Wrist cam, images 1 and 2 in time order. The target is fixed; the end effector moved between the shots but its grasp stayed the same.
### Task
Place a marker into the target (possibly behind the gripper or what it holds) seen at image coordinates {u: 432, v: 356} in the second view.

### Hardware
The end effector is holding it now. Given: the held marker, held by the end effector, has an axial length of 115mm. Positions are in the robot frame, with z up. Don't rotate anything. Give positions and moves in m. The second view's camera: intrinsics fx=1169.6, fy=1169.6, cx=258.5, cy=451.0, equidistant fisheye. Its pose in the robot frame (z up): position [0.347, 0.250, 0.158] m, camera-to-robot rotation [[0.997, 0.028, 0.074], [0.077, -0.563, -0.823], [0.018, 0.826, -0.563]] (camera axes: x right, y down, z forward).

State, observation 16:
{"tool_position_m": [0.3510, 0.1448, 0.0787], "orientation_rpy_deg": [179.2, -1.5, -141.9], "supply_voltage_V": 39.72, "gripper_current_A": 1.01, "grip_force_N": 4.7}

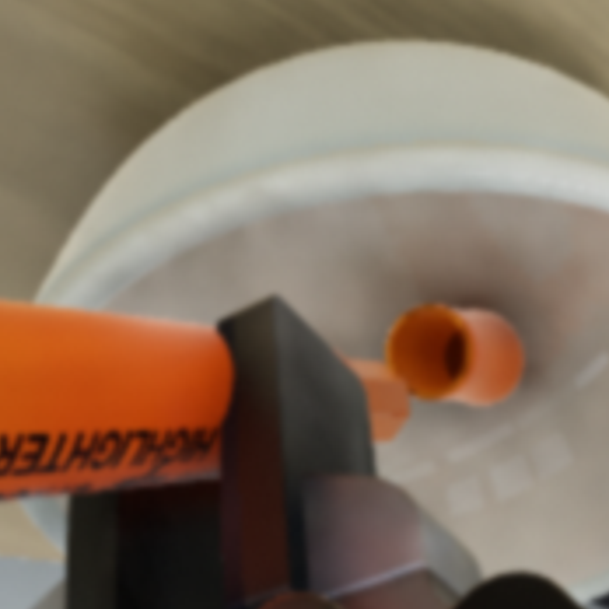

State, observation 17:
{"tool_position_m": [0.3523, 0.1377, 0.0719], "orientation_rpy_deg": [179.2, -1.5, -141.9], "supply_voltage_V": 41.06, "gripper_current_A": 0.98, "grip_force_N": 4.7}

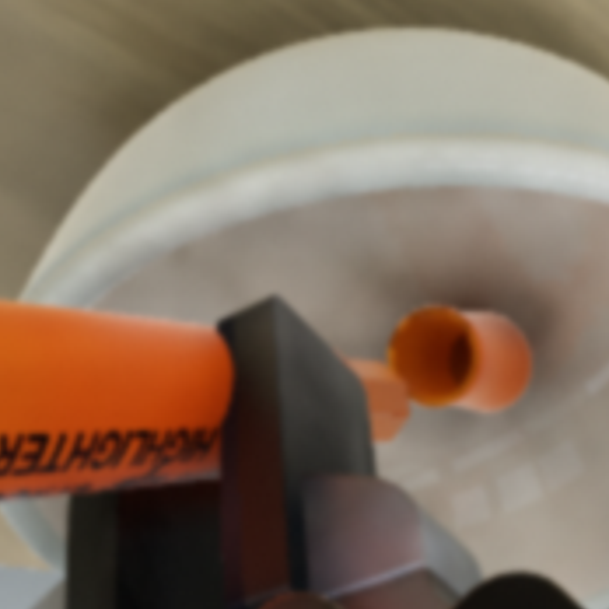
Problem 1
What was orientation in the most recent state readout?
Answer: [179.2, -1.5, -141.9]
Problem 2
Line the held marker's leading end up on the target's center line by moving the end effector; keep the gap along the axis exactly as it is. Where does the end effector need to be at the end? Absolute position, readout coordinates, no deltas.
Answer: [0.3540, 0.1437, 0.0660]
